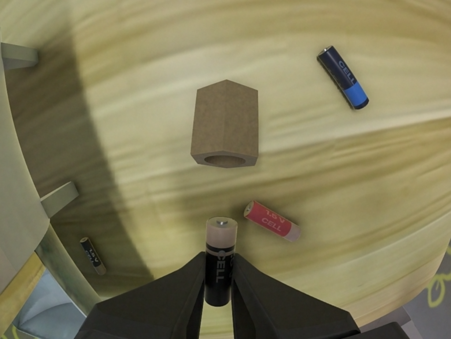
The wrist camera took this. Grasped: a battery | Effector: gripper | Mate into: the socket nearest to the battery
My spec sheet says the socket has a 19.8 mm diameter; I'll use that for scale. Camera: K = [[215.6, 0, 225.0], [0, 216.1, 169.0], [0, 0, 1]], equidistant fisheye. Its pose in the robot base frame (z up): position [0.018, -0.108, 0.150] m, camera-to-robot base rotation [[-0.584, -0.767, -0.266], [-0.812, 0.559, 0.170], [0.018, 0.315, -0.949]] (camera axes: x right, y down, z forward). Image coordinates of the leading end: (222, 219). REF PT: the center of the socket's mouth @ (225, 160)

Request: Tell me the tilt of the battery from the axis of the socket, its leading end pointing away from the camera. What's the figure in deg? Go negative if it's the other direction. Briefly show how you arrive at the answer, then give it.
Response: If it were straight, the battery would be seen about 92° from end-on
It's seen about 114° from end-on
Its back end leans 114 - 92 = 22° away from the camera, so its leading end points towards the camera
So: -22

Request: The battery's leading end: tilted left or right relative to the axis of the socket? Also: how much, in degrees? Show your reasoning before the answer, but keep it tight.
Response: Leading end at (222, 219)
50 mm back along its center line: (217, 298)
If it were straight, that would be at (217, 318)
The difference has a component of 1.6 px left
At about 1.92 px/mm, that's 1.6 / 1.92 = 0.8 mm
Its back end leans asin(0.8 / 50) = 1° that way, so its leading end points right
So: 1 degree right

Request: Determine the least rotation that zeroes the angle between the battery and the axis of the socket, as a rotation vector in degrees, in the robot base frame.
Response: [14, 17, 0]

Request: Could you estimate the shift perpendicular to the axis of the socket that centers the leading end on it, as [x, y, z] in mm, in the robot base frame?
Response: [0.0, -0.1, 0.2]

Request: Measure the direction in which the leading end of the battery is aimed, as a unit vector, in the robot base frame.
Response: [0.76, -0.63, -0.13]
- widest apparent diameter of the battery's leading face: 30 px
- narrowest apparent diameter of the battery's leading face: 12 px
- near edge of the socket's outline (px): (225, 155)
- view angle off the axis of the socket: 76 degrees
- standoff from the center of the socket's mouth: 27.6 mm
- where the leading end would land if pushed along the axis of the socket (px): (224, 160)
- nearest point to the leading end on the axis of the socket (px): (222, 219)
